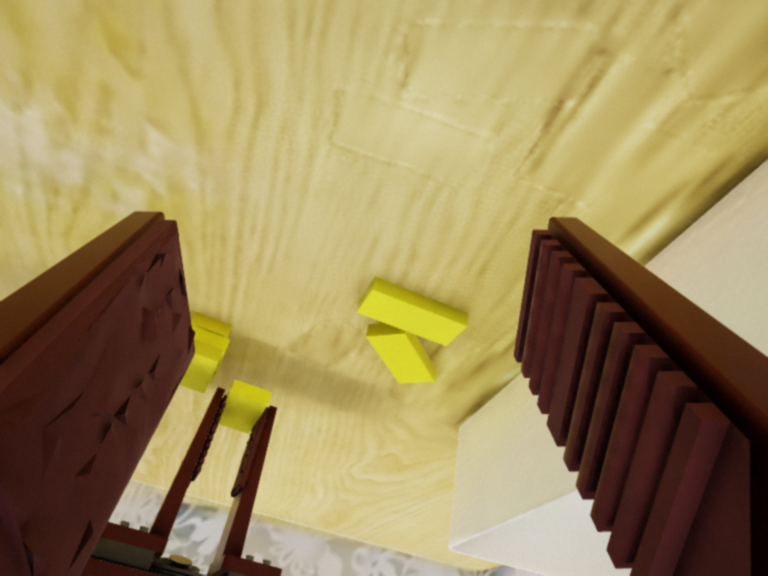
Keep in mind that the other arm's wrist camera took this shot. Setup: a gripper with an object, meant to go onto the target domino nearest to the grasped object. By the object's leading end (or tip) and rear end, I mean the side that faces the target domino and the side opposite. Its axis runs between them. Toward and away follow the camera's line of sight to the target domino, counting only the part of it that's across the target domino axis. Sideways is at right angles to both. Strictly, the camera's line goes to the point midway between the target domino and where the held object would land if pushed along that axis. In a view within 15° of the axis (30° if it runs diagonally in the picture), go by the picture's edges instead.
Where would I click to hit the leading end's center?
(244, 402)

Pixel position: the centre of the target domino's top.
(192, 372)

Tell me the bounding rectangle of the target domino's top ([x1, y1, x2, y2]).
[168, 347, 219, 393]

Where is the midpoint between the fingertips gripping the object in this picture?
(242, 406)

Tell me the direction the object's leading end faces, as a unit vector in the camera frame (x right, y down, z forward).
[0.16, -0.76, 0.63]

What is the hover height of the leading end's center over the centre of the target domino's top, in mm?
3.9

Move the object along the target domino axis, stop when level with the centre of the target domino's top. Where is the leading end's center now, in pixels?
(246, 395)

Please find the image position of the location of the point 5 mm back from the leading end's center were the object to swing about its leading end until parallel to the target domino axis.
(241, 410)

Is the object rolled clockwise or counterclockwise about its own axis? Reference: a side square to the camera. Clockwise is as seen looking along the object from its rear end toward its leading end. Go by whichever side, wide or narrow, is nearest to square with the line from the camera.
Clockwise

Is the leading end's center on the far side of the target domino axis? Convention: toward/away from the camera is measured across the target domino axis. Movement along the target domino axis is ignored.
Yes

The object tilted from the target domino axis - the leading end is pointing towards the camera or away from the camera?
Away

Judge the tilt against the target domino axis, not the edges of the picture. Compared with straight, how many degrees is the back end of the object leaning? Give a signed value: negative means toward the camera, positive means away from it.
-2°
